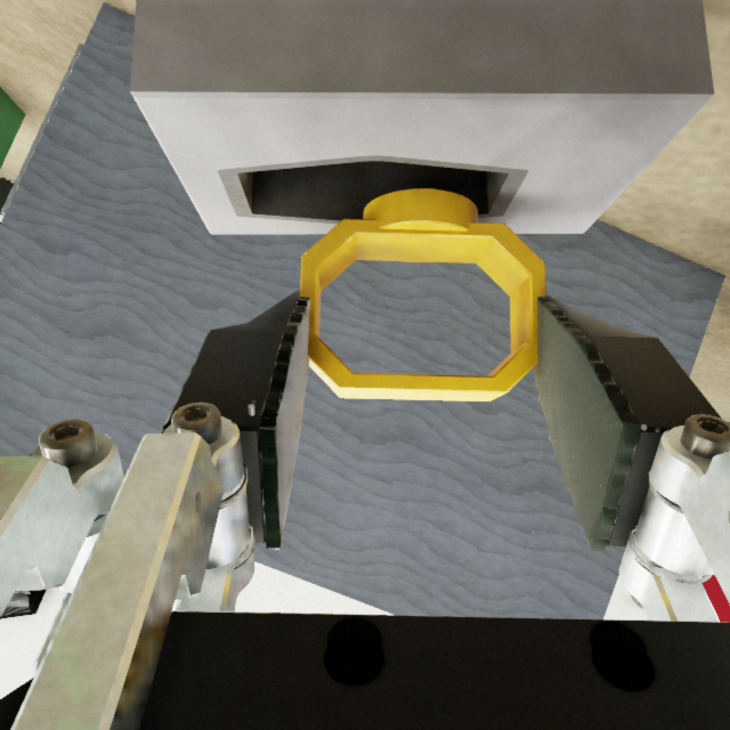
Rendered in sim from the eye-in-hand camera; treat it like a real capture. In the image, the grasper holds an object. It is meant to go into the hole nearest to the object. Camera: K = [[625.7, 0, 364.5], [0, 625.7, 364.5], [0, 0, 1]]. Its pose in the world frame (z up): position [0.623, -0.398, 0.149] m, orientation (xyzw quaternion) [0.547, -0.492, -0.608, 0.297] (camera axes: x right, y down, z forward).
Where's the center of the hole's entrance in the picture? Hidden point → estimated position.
(372, 195)

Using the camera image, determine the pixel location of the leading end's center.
(419, 212)

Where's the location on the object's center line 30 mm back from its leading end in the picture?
(419, 351)

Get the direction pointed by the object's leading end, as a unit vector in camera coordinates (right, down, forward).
[0.02, -0.99, 0.16]

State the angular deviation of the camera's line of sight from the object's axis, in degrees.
67°

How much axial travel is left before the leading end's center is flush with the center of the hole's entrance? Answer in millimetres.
1.5 mm

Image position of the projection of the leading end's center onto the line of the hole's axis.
(372, 201)

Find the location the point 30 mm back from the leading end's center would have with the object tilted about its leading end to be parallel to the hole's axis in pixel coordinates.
(424, 351)

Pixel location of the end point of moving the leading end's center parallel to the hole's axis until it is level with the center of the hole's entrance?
(419, 206)

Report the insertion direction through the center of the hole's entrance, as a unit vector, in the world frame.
[0.00, 0.39, -0.92]

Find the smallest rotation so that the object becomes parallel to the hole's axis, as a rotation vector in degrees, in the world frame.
[2, 1, 0]

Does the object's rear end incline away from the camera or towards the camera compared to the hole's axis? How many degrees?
away, 1°

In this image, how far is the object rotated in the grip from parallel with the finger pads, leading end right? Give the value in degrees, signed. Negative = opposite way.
-1

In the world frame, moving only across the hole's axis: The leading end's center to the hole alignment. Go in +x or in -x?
+x

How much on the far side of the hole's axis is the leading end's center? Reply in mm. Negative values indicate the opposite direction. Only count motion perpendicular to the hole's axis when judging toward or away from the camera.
+6.1

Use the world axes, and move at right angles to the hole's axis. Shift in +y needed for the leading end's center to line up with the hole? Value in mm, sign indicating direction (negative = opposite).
+8.0

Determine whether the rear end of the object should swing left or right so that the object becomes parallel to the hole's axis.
right

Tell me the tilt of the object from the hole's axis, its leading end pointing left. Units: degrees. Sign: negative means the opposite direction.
-2
